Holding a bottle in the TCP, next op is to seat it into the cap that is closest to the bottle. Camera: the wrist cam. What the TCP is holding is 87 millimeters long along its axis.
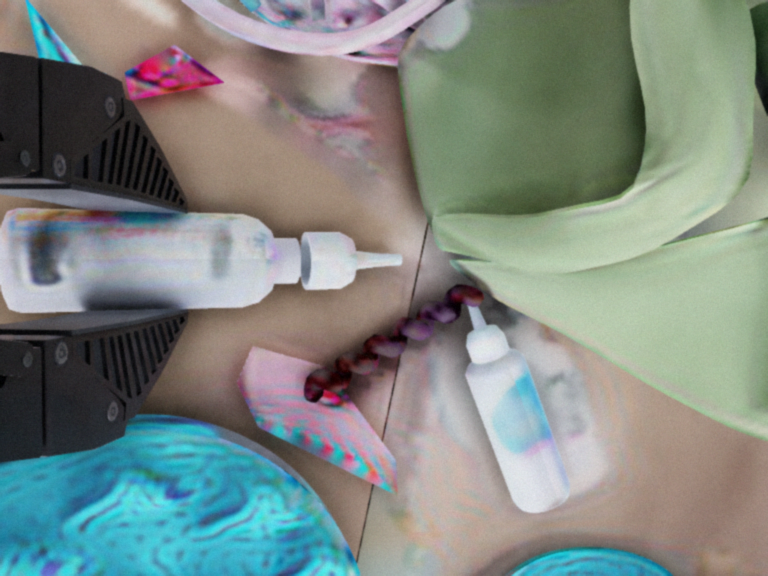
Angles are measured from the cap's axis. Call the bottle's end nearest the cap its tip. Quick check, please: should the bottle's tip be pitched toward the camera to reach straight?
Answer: Yes
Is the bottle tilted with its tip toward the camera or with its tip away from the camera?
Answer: It's tilted 2° with its tip away from the camera.
